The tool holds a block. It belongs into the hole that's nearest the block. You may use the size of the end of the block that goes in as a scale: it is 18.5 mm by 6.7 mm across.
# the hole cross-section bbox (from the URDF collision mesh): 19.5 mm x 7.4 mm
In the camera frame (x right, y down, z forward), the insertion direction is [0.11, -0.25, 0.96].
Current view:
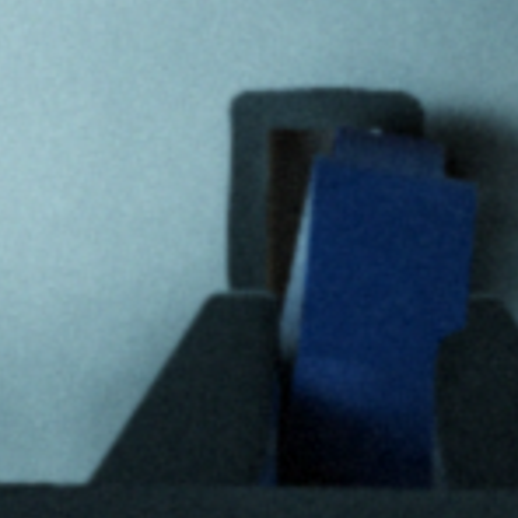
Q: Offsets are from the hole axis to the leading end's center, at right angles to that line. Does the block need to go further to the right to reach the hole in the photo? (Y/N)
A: N

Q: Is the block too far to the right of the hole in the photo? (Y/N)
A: Y

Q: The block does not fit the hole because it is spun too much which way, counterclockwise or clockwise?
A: clockwise

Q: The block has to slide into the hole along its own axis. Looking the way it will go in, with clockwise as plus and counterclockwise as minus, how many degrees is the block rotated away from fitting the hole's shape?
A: +11°

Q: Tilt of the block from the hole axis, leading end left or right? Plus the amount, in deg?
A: 1 degree left

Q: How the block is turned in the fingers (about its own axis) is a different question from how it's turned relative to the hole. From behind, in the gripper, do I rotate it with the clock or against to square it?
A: against

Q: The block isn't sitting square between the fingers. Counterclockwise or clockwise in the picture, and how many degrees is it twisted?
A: Clockwise, 11°

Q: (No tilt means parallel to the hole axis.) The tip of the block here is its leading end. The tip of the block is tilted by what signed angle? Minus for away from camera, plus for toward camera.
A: +5°

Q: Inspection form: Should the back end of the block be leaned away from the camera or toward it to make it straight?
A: The back end should be leaned 5° toward the camera.

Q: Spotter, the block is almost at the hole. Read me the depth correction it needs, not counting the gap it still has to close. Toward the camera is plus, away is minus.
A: -1.1 mm

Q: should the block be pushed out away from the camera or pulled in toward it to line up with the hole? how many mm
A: pushed out away from the camera, 1.1 mm

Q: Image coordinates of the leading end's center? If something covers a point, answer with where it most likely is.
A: (361, 268)

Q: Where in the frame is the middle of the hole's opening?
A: (324, 275)

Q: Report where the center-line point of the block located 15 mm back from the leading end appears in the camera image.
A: (361, 367)

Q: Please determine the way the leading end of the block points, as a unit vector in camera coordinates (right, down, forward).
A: [0.09, -0.34, 0.94]

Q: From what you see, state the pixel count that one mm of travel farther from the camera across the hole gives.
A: 15.0

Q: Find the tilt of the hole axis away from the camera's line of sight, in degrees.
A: 17

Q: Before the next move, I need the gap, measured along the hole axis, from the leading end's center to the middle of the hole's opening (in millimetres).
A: 1.4

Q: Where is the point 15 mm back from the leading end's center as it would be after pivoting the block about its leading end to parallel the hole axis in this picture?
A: (357, 343)

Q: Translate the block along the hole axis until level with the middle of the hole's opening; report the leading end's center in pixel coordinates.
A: (362, 262)

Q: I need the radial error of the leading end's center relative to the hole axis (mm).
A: 2.6
